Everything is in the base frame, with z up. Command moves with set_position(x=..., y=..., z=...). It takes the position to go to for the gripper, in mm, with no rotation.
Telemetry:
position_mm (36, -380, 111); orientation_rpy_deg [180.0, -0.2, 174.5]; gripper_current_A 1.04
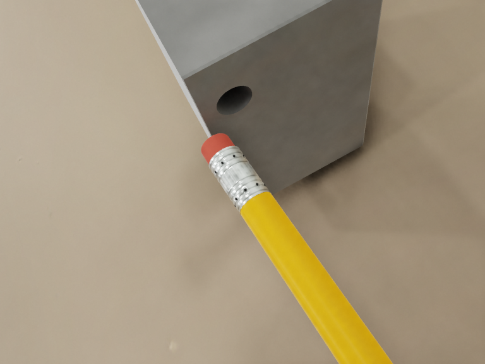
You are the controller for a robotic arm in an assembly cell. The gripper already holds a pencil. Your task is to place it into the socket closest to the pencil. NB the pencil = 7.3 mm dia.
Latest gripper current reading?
1.04 A

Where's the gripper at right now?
(36, -380, 111)

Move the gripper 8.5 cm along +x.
set_position(x=121, y=-380, z=111)
